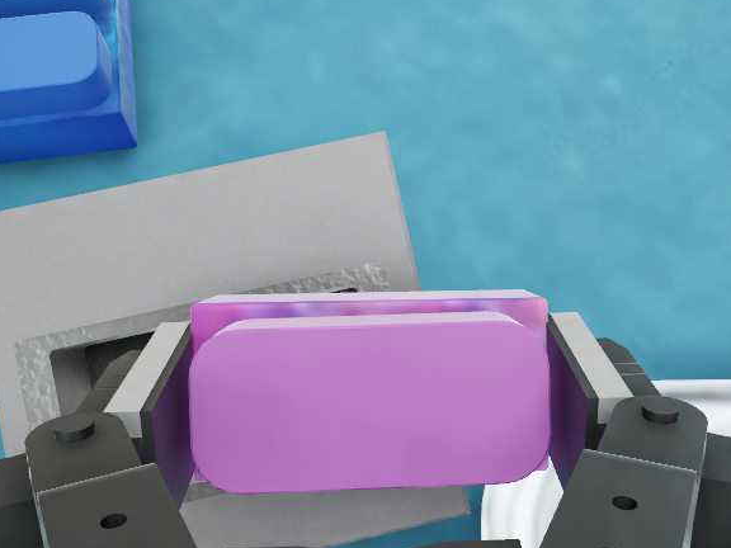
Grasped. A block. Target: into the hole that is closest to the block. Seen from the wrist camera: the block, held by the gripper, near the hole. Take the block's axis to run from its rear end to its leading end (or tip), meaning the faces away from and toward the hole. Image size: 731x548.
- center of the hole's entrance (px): (220, 394)
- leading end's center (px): (373, 369)
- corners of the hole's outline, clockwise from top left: (48, 350), (355, 282), (389, 438), (79, 510)
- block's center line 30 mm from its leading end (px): (375, 399)
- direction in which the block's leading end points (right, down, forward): [-0.05, -0.02, 1.00]
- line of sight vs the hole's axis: 10.6 degrees
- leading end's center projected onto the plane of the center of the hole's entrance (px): (372, 367)
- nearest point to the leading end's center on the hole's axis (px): (213, 398)

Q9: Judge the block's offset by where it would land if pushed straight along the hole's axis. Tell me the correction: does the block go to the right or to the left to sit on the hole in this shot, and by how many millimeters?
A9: To the left, 31 millimeters

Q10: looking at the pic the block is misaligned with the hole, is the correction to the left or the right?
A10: to the left

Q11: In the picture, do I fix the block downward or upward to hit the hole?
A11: Fix it downward in the picture.

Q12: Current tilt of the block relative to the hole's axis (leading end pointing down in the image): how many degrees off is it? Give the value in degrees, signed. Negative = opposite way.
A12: -5.5

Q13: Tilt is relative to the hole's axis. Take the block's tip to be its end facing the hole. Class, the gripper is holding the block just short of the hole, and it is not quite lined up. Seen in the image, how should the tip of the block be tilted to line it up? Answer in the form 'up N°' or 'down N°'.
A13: down 5.5°

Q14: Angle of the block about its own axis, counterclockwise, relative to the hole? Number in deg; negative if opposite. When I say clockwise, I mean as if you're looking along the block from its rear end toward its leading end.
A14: -11.5

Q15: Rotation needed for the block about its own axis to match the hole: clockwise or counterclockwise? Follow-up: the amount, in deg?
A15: counterclockwise, 11.5 degrees
